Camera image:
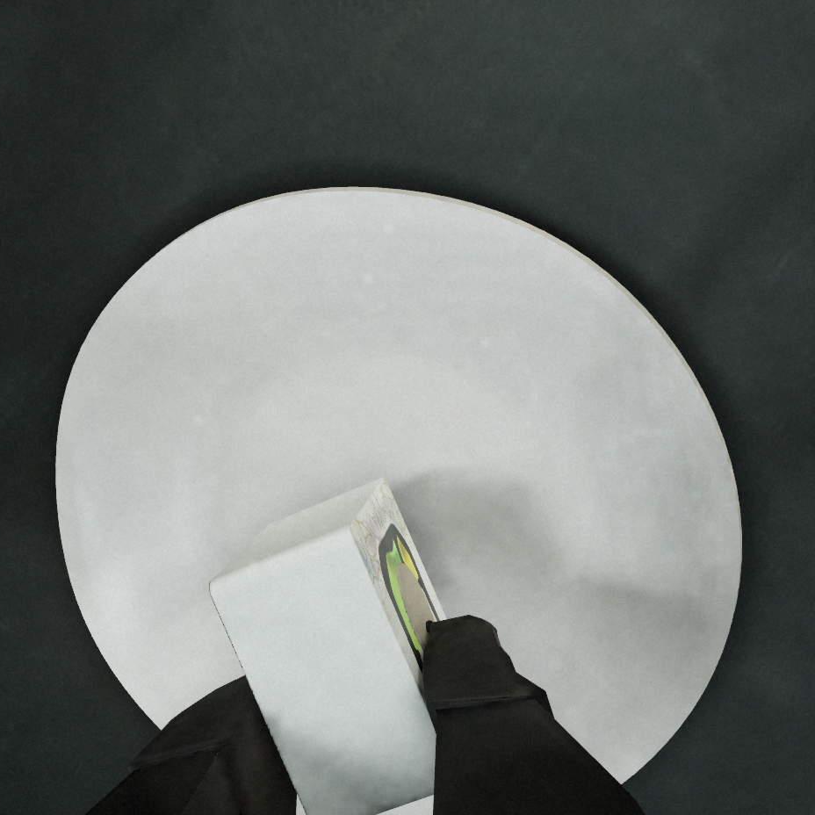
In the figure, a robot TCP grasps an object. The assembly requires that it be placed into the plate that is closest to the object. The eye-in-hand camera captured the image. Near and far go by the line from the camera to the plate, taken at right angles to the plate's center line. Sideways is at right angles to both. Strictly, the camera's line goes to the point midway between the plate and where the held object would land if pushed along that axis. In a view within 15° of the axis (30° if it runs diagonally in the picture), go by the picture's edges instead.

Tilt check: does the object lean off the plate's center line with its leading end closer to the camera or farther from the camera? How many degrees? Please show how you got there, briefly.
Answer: Leading end at [371, 599]
30 mm back along its center line: [341, 666]
If it were straight, that would be at [321, 698]
The difference has a component of 35.6 px closer to the camera
At about 6.02 px/mm, that's 35.6 / 6.02 = 5.9 mm
Its tail end leans asin(5.9 / 30) = 11° that way, so its leading end points farther from the camera
Final answer: 11° farther

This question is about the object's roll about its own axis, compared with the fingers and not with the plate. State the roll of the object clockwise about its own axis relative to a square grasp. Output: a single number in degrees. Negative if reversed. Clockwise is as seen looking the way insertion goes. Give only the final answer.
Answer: -9

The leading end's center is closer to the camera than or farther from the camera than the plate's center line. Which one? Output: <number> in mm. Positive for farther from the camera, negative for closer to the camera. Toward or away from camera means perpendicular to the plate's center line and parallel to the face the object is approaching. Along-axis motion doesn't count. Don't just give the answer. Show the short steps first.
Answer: Leading end at [371, 599], plate at [365, 540]
Gap along the axis ≈ 5.3 mm
Pushed straight in, it lands at [378, 585]
Its miss has a component of 32.9 px farther from the camera
Scale that way ≈ 5.09 px/mm
Offset = 32.9 / 5.09 = 6.5 mm
Final answer: 6.5

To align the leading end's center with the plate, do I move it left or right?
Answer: Left

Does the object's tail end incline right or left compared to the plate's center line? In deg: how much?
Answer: 1° right

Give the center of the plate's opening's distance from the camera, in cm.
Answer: 17.2 cm

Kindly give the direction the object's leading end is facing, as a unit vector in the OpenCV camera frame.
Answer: [0.15, -0.07, 0.99]

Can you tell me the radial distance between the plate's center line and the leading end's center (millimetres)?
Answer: 8.7
